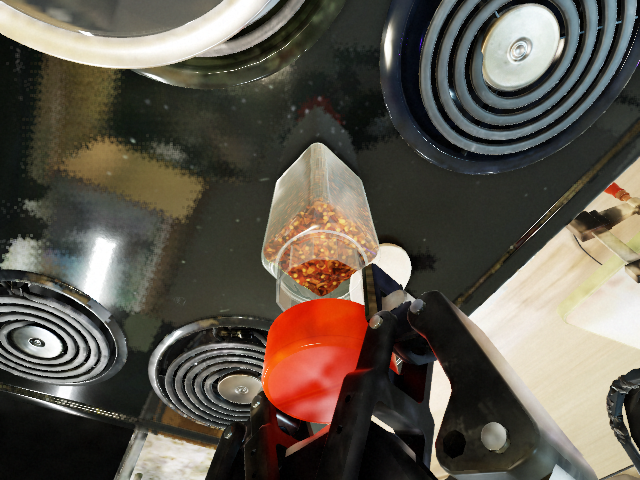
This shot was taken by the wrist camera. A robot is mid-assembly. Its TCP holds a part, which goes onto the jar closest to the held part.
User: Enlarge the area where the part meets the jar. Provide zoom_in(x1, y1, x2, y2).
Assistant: zoom_in(200, 220, 420, 440)
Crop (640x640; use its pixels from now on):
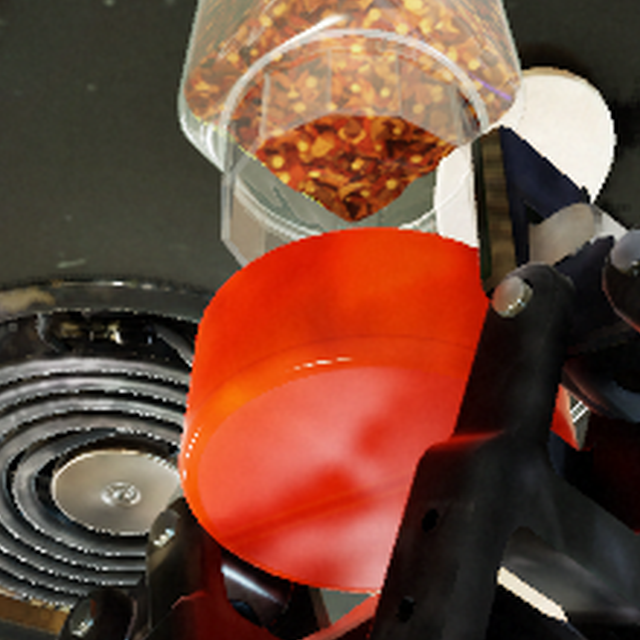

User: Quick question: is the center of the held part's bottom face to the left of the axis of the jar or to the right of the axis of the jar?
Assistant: right

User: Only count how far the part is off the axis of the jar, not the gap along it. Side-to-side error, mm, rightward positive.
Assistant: 2.5 mm

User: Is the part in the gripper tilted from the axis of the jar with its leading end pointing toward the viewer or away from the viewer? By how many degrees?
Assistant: 0°

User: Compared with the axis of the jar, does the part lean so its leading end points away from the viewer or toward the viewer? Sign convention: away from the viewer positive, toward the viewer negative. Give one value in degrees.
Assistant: 0

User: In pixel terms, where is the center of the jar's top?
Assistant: [356, 217]

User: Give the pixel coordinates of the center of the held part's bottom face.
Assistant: [376, 360]

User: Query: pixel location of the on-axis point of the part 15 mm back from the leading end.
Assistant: [378, 443]

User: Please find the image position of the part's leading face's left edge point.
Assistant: [195, 363]

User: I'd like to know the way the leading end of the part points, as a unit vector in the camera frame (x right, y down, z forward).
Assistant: [0.01, -0.56, 0.83]

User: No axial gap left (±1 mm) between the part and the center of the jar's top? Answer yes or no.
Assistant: no

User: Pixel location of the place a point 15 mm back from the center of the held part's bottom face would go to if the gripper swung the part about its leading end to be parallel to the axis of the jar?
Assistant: [380, 443]

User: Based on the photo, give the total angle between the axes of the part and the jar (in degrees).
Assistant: 1
